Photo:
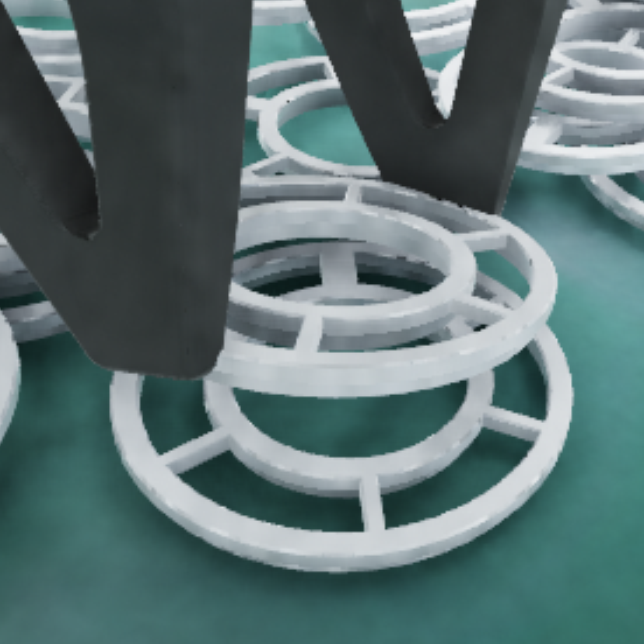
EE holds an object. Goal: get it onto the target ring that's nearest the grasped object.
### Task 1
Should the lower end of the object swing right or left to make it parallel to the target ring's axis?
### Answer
Right

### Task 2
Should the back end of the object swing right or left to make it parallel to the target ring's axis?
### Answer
Left

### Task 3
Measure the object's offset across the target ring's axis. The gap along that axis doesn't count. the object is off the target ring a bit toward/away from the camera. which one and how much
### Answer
away, 6.2 mm

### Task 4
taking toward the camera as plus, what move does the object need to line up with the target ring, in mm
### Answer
+6.2 mm

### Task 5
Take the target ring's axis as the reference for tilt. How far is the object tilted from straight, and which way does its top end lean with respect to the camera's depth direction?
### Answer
12 degrees, top end away from the camera

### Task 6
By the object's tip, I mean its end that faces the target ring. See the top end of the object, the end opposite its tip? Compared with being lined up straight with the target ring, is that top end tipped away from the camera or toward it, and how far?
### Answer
Away from the camera, 12 degrees.

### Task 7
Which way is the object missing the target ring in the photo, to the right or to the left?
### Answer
It's missing it to the left.

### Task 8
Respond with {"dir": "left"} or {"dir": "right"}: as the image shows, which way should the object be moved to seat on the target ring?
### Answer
{"dir": "right"}
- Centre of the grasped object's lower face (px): (332, 285)
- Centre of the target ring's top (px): (353, 368)
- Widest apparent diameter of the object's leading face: 448 px
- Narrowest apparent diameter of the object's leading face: 193 px
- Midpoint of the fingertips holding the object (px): (333, 289)
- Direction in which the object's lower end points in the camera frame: [-0.14, 0.92, 0.36]
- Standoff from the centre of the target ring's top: 7.5 mm
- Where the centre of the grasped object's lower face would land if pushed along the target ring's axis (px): (331, 333)
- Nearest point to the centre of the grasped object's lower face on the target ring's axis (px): (356, 319)
